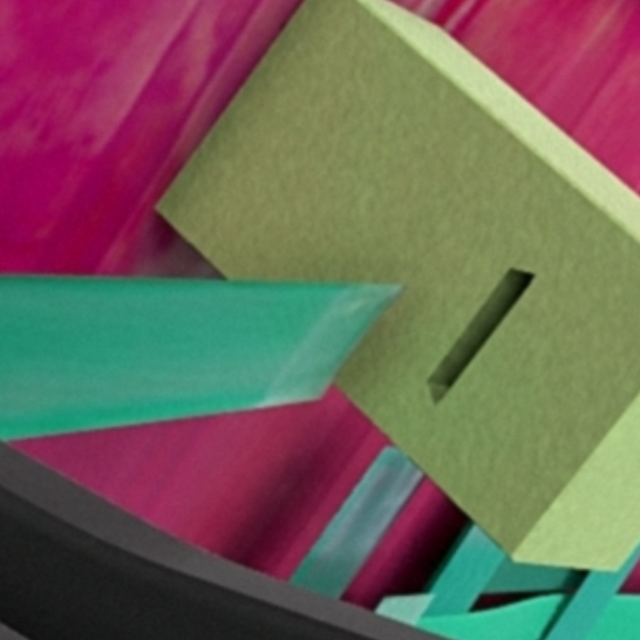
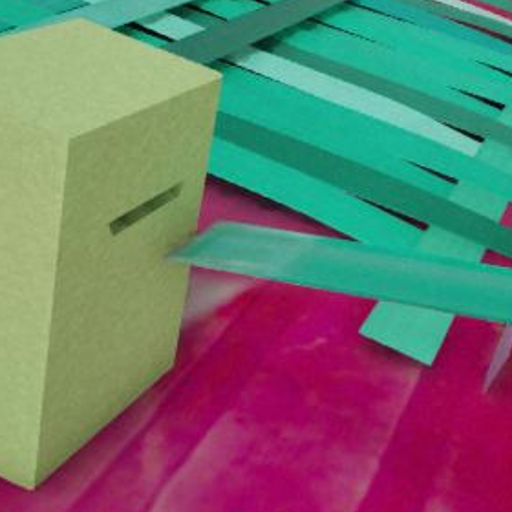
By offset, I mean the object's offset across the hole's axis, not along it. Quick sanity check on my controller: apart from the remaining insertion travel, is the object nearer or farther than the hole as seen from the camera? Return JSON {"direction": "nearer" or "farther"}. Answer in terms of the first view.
{"direction": "farther"}
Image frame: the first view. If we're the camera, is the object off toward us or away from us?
away from us
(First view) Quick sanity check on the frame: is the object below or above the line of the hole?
Below
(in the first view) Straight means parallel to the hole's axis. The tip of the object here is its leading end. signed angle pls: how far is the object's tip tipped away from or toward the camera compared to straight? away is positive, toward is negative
+13.8°
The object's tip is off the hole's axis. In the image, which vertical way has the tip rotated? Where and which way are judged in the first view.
Up
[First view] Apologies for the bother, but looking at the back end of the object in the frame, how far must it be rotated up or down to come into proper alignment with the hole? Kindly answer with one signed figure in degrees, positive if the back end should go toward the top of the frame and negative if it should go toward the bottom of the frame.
+4.7°
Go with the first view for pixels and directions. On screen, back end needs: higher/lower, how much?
Higher, 4.7°
